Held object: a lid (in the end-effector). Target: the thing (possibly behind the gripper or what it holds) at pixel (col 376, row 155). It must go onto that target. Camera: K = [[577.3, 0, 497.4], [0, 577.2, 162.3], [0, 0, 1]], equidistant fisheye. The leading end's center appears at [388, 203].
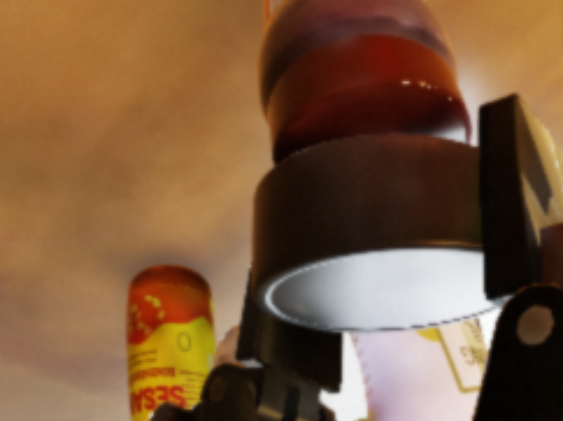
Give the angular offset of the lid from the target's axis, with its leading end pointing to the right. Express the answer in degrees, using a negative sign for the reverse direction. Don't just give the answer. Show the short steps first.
Leading end at [388, 203]
10 mm back along its center line: [391, 253]
If it were straight, that would be at [400, 248]
The difference has a component of 9.0 px to the left
At about 5.57 px/mm, that's 9.0 / 5.57 = 1.6 mm
Its tail end leans asin(1.6 / 10) = 9° that way, so its leading end points to the right
Answer: 9
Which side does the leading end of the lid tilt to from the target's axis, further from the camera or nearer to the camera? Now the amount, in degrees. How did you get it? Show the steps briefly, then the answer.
If it were straight, the lid would be seen about 56° from end-on
It's seen about 64° from end-on
Its tail end leans 64 - 56 = 8° further from the camera, so its leading end points nearer to the camera
Answer: Nearer, 8°
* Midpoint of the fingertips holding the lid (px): [407, 170]
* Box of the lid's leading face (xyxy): [253, 130, 519, 252]
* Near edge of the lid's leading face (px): [366, 130]
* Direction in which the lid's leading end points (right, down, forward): [-0.15, -0.86, 0.48]
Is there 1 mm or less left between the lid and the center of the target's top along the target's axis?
No
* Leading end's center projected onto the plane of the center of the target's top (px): [376, 154]
